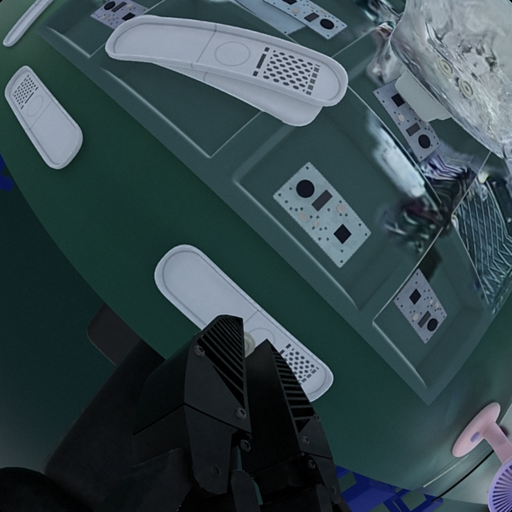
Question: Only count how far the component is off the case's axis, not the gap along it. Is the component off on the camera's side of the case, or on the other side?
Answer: the camera's side
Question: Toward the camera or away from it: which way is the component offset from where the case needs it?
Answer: Toward
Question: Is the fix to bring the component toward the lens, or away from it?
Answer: Away from the lens, 14 mm.
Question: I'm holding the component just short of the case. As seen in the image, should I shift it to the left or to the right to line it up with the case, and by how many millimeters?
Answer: To the right, 9 mm
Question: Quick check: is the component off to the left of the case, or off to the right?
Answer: It's off to the left.
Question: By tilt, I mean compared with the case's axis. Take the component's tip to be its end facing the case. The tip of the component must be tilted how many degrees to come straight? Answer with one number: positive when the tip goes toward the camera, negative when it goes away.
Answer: -13°
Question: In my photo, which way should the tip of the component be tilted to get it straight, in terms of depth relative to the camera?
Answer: Away from the camera
